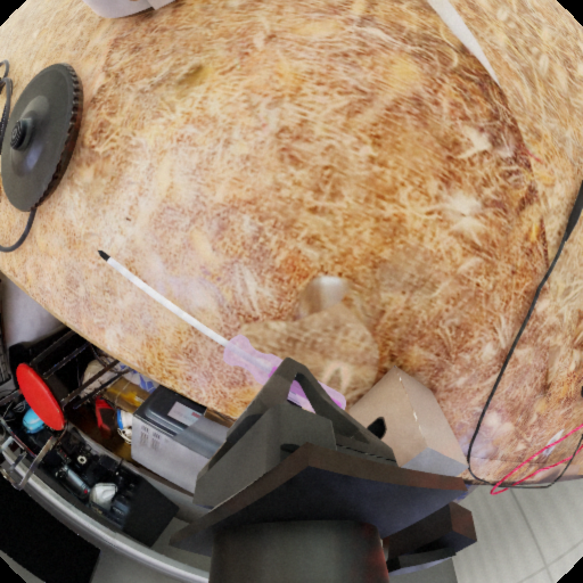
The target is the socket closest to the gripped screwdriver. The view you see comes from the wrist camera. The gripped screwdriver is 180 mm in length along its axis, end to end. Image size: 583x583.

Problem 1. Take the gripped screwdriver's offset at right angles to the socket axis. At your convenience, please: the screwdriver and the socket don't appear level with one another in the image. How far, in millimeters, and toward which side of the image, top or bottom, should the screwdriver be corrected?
Toward the bottom, 1.9 mm

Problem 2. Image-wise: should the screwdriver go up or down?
Down

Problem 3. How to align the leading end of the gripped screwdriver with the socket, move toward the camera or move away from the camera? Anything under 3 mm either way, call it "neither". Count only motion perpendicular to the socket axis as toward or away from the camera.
Toward

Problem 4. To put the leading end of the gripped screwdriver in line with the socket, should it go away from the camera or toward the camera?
Toward

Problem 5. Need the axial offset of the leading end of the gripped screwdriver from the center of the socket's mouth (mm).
28.1 mm

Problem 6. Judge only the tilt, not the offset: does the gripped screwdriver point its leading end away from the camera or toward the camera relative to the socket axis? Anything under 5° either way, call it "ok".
ok

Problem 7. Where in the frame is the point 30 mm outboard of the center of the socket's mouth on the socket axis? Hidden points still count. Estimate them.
[339, 413]

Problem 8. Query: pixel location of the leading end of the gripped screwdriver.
[340, 409]

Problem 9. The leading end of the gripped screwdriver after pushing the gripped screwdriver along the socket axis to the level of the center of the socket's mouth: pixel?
[371, 427]

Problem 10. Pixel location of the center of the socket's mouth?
[374, 431]

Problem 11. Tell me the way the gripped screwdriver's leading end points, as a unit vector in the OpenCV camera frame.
[0.83, 0.55, 0.11]
